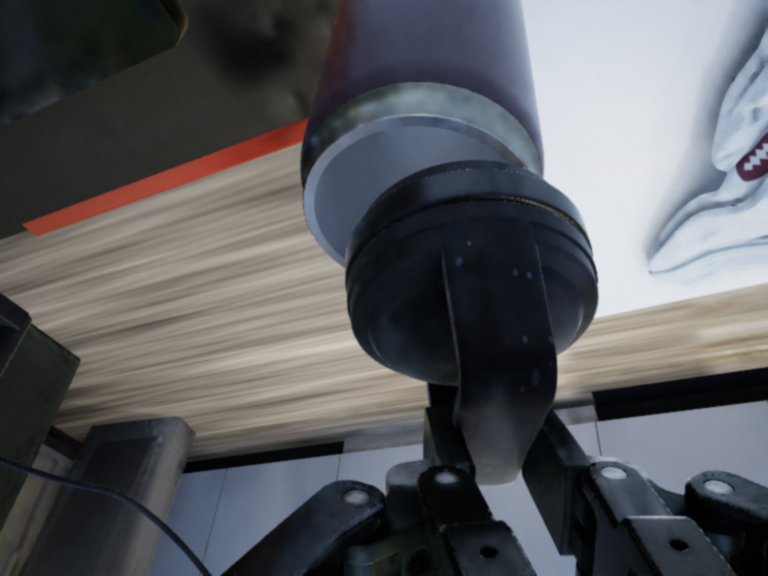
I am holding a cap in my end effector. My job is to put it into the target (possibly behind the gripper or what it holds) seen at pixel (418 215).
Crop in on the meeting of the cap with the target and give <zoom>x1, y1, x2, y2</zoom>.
<zoom>270, 40, 730, 500</zoom>
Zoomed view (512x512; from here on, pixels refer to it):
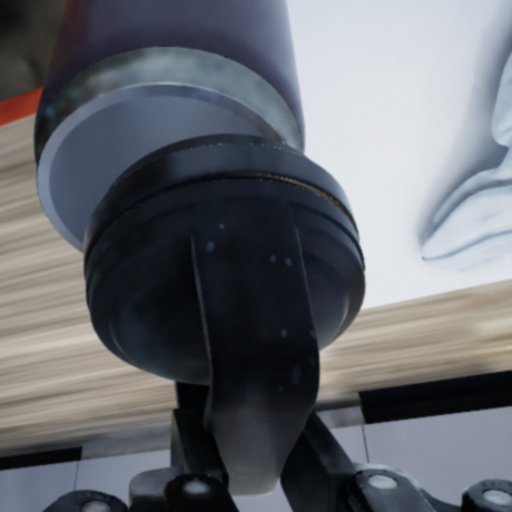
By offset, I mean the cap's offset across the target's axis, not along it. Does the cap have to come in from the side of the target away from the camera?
Yes
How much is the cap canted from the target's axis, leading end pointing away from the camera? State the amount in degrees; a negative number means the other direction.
-3
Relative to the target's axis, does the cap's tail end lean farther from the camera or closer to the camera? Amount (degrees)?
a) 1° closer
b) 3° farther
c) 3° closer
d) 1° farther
b
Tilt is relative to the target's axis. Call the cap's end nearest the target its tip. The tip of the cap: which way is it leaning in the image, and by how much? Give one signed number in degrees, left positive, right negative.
6°
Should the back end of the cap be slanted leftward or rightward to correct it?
It should be slanted leftward.
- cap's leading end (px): (213, 224)
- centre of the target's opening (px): (164, 195)
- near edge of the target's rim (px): (163, 95)
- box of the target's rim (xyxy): [48, 95, 283, 271]
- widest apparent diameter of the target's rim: 235 px
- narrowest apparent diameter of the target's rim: 175 px
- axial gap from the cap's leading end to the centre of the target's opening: 5.7 mm
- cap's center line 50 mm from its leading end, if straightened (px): (214, 364)
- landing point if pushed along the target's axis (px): (213, 210)
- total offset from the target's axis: 15.9 mm
